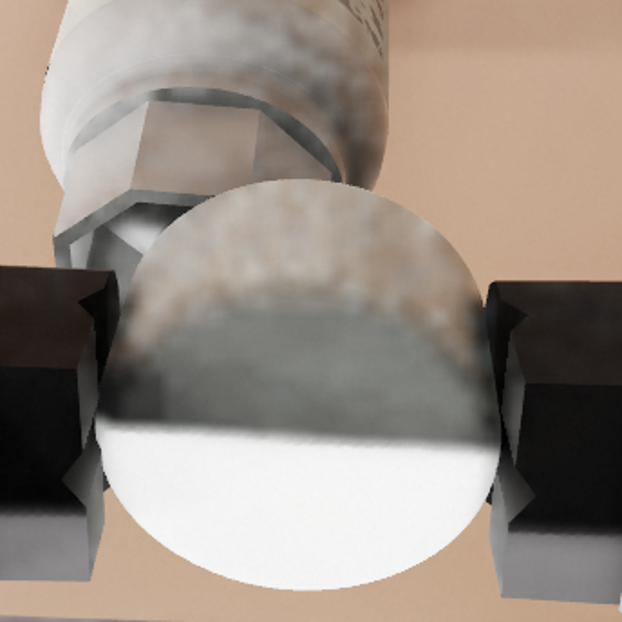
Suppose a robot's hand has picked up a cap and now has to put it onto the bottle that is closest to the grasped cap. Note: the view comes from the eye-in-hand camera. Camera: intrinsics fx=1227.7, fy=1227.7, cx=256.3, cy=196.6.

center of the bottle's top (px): [189, 287]
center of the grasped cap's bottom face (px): [303, 335]
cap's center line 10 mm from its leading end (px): [297, 414]
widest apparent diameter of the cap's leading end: 361 px
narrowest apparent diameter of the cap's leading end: 293 px
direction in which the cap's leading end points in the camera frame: [0.08, -0.50, 0.86]
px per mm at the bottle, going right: 11.8
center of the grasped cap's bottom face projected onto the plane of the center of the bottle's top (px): [306, 296]
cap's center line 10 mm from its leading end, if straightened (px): [296, 438]

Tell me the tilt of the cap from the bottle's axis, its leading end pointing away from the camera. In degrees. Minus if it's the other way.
+15.4

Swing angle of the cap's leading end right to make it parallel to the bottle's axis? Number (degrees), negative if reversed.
-1.3

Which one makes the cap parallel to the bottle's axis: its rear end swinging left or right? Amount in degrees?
right, 1.3 degrees
